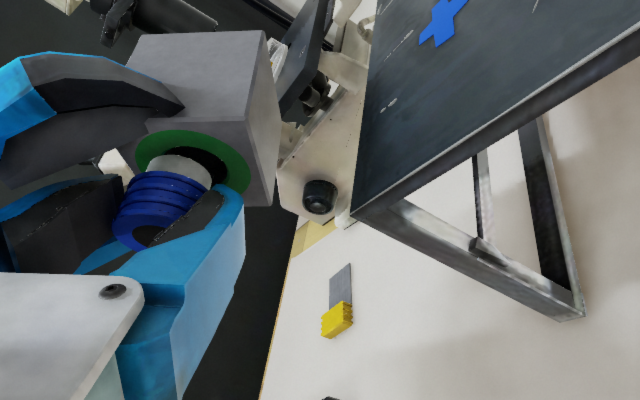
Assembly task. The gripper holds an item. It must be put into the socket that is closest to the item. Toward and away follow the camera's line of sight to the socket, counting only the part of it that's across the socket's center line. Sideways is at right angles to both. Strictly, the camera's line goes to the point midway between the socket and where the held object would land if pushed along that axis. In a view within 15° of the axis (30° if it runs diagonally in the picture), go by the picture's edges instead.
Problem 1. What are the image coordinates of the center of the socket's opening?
[194, 169]
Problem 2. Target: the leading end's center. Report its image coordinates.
[180, 174]
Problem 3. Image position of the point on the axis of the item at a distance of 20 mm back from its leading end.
[170, 205]
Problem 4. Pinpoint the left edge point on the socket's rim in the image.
[159, 160]
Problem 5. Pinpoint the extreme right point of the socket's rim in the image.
[227, 179]
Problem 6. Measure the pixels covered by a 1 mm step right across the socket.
2.0
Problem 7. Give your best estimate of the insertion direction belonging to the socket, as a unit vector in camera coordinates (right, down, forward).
[0.02, -0.82, 0.58]
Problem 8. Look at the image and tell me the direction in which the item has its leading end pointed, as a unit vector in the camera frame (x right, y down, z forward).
[0.05, -0.81, 0.59]
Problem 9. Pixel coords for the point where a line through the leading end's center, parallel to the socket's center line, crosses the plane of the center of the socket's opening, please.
[181, 172]
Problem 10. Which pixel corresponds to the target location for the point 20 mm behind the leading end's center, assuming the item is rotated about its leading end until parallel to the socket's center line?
[171, 206]
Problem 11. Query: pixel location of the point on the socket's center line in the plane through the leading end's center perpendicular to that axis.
[193, 171]
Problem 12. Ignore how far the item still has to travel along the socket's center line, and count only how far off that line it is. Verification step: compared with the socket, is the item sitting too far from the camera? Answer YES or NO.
YES
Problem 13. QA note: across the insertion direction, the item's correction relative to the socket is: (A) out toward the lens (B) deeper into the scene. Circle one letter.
A
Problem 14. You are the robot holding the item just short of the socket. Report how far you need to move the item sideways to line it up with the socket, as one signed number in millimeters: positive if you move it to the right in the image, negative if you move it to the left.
+5.8 mm
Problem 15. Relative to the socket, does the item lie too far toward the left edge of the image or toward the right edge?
It lies too far toward the left edge.
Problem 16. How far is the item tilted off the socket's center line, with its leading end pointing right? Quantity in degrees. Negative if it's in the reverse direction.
2
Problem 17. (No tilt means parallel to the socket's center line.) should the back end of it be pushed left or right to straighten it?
right
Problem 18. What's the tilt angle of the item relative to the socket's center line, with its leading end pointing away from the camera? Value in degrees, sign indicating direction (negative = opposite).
0
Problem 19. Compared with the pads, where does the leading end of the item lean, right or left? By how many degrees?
1 degree left
